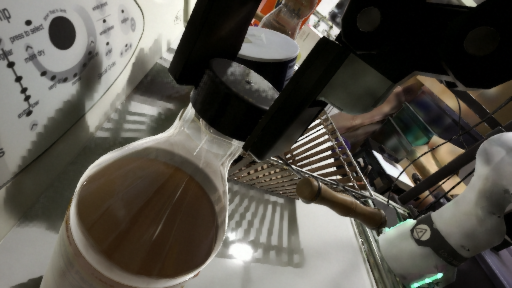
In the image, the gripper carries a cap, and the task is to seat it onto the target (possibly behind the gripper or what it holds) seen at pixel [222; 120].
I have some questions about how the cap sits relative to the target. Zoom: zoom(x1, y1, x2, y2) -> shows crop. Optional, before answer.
zoom(190, 60, 300, 170)
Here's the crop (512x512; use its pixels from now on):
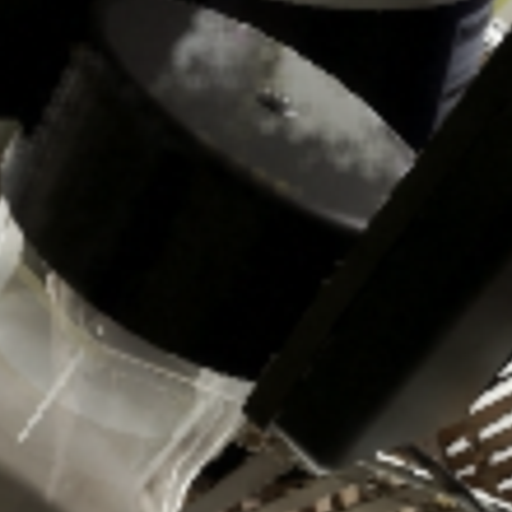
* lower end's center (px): (190, 251)
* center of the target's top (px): (149, 280)
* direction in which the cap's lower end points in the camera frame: [-0.51, 0.71, 0.49]
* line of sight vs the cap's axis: 63°
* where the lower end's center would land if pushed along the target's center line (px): (169, 280)
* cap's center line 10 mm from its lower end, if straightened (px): (261, 152)
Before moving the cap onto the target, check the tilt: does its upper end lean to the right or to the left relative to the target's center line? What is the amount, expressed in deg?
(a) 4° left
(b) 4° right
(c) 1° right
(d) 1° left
a
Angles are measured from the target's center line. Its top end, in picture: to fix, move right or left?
right
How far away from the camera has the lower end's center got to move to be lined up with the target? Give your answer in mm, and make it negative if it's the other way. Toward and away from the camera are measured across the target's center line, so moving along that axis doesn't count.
-2
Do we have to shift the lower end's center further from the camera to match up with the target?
no
